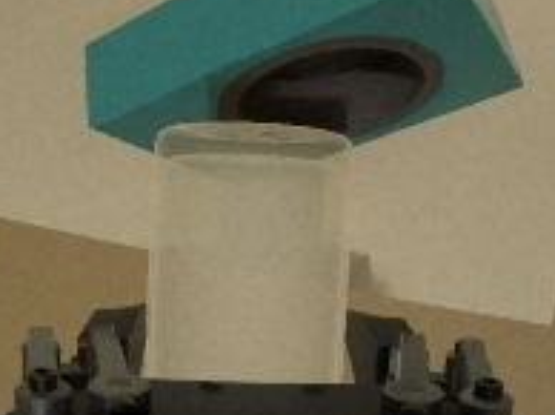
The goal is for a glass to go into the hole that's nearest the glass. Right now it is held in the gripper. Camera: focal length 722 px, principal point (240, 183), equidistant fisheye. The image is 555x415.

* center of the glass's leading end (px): (255, 133)
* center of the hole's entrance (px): (332, 98)
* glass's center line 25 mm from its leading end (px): (251, 212)
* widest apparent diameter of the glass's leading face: 189 px
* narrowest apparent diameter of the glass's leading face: 21 px
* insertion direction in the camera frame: [-0.14, -0.93, 0.34]
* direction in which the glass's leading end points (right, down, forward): [0.05, -1.00, 0.04]
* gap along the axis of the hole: 10.4 mm
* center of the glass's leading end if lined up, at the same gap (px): (338, 126)
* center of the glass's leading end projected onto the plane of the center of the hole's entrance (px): (250, 104)
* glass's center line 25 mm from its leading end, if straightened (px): (266, 207)
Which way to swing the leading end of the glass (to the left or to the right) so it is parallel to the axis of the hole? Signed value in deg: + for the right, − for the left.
-13
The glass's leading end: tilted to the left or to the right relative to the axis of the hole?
right
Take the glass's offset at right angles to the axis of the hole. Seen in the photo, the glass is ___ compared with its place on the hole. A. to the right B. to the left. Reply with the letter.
B
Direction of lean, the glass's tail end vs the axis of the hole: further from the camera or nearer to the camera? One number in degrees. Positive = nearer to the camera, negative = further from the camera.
-17
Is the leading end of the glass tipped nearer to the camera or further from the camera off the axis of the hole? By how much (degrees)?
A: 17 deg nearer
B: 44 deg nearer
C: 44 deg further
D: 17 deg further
A
